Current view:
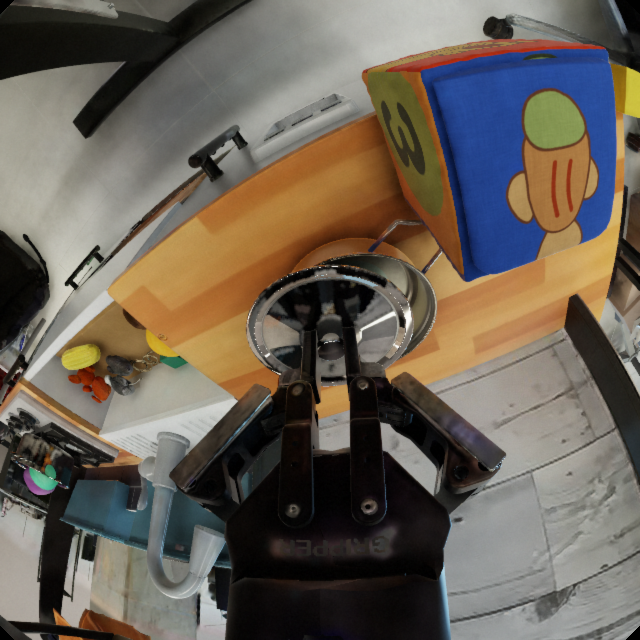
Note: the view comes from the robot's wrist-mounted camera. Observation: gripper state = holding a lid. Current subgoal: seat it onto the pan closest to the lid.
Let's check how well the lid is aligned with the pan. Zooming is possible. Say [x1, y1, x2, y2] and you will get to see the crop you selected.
[140, 50, 520, 430]
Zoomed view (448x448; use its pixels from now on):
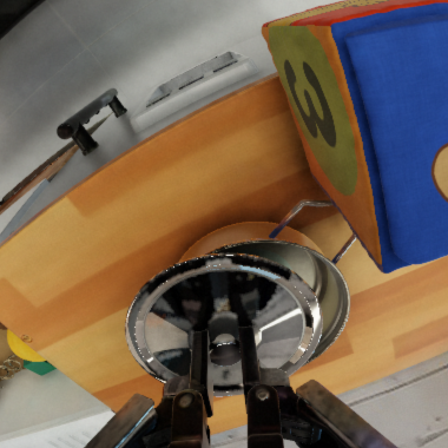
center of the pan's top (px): (257, 323)
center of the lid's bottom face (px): (224, 334)
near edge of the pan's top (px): (249, 240)
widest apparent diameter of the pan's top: 194 px
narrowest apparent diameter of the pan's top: 137 px
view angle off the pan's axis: 46 degrees
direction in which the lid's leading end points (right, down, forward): [-0.02, -0.68, 0.73]
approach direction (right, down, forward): [-0.04, -0.70, 0.71]
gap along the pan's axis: 5.5 mm
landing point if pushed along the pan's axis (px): (224, 327)
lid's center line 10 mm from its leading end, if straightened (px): (226, 350)

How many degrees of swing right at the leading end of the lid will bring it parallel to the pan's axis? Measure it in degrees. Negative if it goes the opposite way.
-1

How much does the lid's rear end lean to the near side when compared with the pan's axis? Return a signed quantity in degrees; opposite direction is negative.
2

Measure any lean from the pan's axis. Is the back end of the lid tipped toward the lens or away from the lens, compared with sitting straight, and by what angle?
Toward the lens, 2°
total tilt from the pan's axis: 2 degrees
